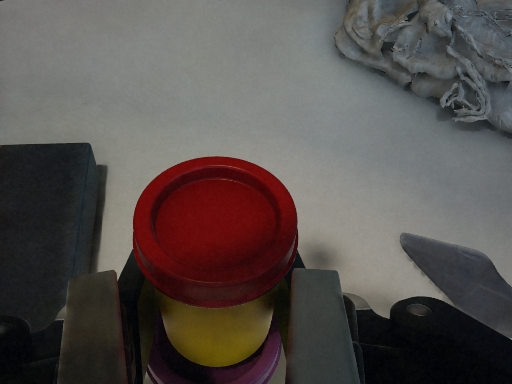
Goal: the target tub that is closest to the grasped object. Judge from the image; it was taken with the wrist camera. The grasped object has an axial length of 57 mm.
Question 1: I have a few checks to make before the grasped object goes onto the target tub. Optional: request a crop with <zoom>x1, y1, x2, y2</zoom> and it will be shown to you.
<zoom>120, 134, 370, 384</zoom>
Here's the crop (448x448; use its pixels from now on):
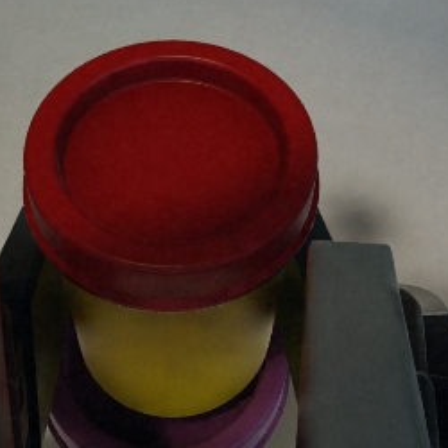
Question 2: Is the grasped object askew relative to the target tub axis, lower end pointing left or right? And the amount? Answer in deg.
0 degrees
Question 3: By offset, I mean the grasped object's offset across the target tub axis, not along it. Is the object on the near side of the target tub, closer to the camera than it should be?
No
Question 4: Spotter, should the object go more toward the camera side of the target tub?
Yes
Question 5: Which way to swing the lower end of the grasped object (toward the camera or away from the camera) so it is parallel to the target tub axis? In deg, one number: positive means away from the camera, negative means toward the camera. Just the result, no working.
-1
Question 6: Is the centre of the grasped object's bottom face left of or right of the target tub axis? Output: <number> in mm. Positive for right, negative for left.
+2.2
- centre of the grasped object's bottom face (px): (175, 326)
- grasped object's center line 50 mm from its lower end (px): (172, 170)
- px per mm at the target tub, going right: 5.3
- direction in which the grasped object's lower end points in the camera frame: [-0.05, 0.65, 0.76]
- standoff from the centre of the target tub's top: 1.5 mm
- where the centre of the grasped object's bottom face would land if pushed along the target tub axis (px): (175, 330)
